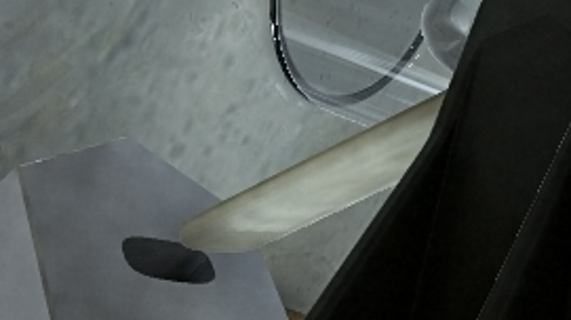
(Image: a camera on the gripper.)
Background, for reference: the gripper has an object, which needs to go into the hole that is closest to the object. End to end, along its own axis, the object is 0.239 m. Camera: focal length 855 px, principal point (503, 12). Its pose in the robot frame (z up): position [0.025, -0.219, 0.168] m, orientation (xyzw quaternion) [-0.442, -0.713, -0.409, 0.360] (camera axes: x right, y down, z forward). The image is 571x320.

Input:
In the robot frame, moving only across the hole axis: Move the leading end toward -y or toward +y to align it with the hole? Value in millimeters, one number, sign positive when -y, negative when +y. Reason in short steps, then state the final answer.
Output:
Move toward the bottom of the picture ≈ -2.4 mm, along [0.44, 0.47, 0.77]
Move further from the camera ≈ -2.3 mm, along [-0.28, 0.88, -0.38]
y: -2.4 × 0.47 + -2.3 × 0.88 = -3.2 mm
Final answer: +3.2
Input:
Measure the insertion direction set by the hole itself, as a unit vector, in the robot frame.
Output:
[0.85, 0.05, -0.52]
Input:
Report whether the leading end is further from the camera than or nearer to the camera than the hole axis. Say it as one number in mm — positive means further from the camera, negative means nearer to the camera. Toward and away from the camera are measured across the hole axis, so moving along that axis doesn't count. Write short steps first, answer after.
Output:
Leading end at (212, 239), hole at (170, 260)
Gap along the axis ≈ 7.5 mm
Pushed straight in, it lands at (185, 264)
Its miss has a component of 7.5 px further from the camera
Scale that way ≈ 3.23 px/mm
Offset = 7.5 / 3.23 = 2.3 mm
Final answer: +2.3
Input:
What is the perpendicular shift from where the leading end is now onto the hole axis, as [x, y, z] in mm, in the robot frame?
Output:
[-0.4, -3.2, -1.0]
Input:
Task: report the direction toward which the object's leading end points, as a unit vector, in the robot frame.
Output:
[0.60, 0.27, -0.76]
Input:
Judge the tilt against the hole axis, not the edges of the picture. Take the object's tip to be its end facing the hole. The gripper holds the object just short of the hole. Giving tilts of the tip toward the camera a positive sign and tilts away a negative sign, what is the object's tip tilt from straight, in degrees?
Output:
-21°
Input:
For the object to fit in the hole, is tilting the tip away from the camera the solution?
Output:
No
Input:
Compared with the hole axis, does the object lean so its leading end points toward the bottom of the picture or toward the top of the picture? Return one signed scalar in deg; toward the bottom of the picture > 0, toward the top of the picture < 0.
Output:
-11
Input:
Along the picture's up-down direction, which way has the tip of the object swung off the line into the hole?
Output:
Upward
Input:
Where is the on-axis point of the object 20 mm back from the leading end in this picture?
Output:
(283, 205)
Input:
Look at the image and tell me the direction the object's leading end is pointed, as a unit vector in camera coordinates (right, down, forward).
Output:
[-0.78, 0.43, 0.46]
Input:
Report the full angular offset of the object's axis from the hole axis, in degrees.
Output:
24
